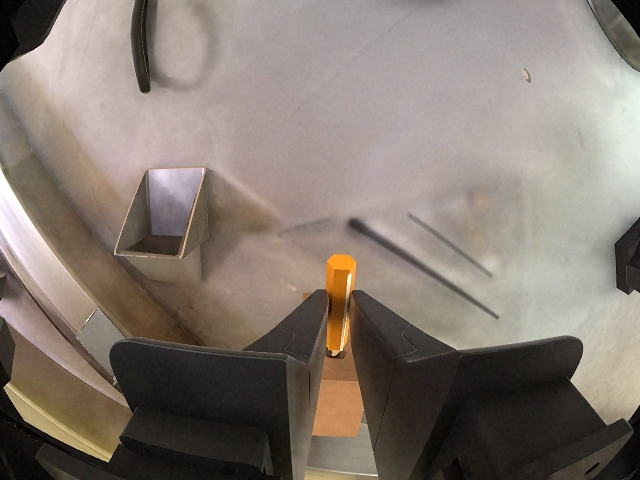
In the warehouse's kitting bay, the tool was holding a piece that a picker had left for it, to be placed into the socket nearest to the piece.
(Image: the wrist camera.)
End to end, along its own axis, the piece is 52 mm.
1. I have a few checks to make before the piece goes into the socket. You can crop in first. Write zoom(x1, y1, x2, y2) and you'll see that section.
zoom(260, 270, 410, 420)
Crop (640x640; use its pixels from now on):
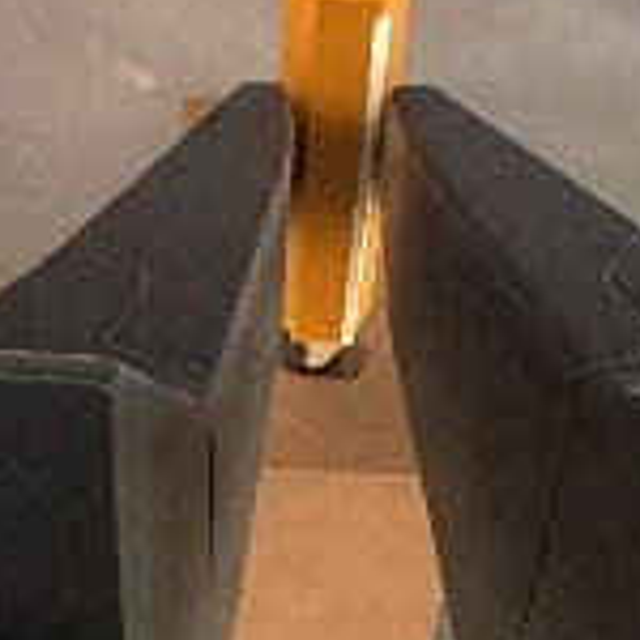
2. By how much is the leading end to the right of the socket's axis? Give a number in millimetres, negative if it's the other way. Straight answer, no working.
-0.8
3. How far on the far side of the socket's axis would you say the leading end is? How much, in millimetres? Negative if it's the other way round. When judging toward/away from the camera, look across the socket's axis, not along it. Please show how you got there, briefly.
Leading end at [313, 368], socket at [323, 353]
Gap along the axis ≈ 6.9 mm
Pushed straight in, it lands at [307, 417]
Its miss has a component of 65.6 px nearer to the camera
Scale that way ≈ 5.44 px/mm
Offset = 65.6 / 5.44 = 12.1 mm
Answer: -12.1
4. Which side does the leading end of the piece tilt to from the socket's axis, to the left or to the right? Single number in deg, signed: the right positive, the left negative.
1
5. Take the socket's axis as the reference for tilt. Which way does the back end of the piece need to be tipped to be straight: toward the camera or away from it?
The back end needs to be tipped away from the camera.
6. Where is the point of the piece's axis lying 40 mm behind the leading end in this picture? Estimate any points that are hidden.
[339, 81]
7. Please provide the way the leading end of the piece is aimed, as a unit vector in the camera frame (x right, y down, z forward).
[-0.02, 0.85, 0.52]
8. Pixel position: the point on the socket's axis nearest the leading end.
[329, 305]
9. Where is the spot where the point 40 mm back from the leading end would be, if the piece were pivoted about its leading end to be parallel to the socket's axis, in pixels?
[354, 18]
